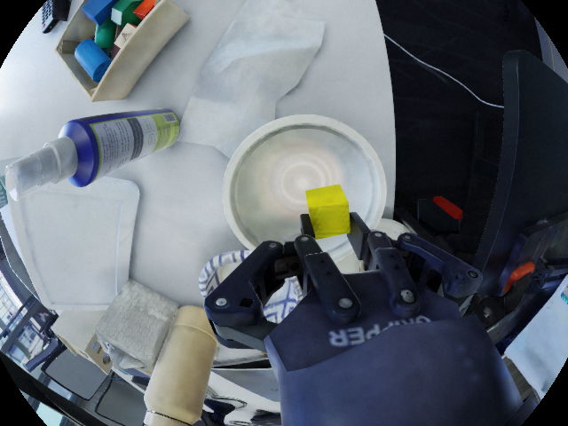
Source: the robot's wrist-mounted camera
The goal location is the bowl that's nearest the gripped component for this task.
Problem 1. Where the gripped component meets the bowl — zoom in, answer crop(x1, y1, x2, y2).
crop(180, 80, 510, 410)
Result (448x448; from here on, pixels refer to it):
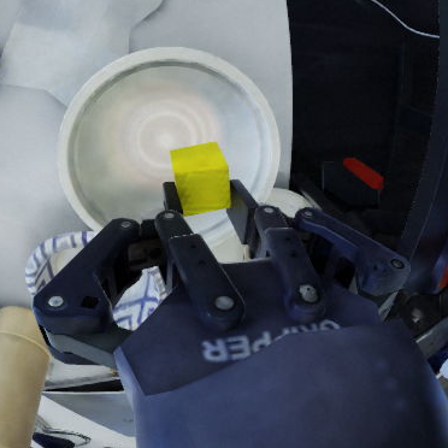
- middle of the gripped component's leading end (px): (196, 165)
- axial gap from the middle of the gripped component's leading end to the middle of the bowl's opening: 13.3 mm
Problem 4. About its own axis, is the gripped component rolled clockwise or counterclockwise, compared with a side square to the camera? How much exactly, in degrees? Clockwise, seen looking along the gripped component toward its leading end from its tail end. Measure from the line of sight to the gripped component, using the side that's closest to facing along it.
clockwise, 7°
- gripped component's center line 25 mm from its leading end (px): (203, 188)
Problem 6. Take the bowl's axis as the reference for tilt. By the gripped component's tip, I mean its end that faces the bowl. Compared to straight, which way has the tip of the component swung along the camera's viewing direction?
Toward the camera
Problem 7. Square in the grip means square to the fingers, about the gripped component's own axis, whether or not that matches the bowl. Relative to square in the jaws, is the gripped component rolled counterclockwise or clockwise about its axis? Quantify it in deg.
counterclockwise, 11°
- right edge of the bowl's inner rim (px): (269, 136)
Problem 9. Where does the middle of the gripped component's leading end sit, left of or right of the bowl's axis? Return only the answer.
right
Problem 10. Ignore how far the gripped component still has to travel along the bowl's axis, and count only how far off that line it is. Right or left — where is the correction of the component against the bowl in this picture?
Left
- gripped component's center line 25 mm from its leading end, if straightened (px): (203, 183)
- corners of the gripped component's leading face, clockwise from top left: (169, 150), (216, 140), (220, 180), (177, 188)
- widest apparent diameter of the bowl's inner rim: 201 px
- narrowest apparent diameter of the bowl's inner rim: 186 px
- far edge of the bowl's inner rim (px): (195, 243)
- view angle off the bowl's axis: 24°
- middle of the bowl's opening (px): (172, 165)
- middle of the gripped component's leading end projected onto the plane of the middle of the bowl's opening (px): (193, 157)
